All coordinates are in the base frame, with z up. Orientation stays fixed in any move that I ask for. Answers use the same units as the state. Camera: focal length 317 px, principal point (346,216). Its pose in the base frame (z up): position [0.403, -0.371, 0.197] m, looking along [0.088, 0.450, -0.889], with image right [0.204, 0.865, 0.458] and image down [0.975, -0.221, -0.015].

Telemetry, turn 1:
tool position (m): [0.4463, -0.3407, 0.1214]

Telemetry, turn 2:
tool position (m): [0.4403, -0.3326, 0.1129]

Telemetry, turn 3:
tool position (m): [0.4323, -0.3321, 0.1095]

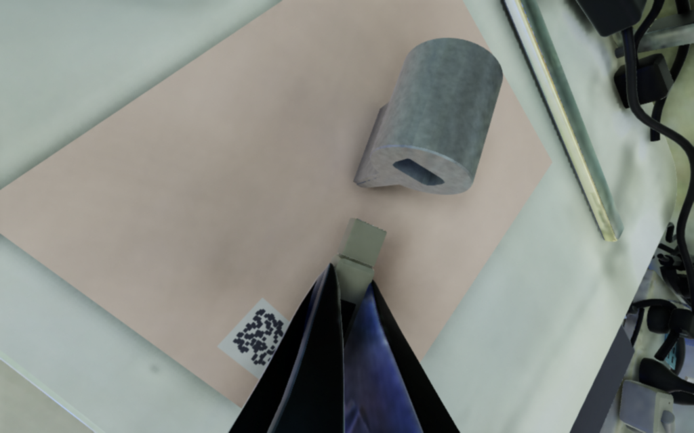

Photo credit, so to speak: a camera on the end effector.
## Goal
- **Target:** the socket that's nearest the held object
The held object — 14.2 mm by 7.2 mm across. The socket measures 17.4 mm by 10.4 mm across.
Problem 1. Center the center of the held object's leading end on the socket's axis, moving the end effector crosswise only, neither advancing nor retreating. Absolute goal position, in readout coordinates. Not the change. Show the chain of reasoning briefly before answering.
Now at [0.4323, -0.3321, 0.1095]
Move by [0.0049, 0.0069, 0.0048]
x: 0.4323 + 0.0049 = 0.4372
y: -0.3321 + 0.0069 = -0.3252
z: 0.1095 + 0.0048 = 0.1143
Answer: [0.4372, -0.3252, 0.1143]
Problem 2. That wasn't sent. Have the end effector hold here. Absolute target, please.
[0.4323, -0.3321, 0.1095]
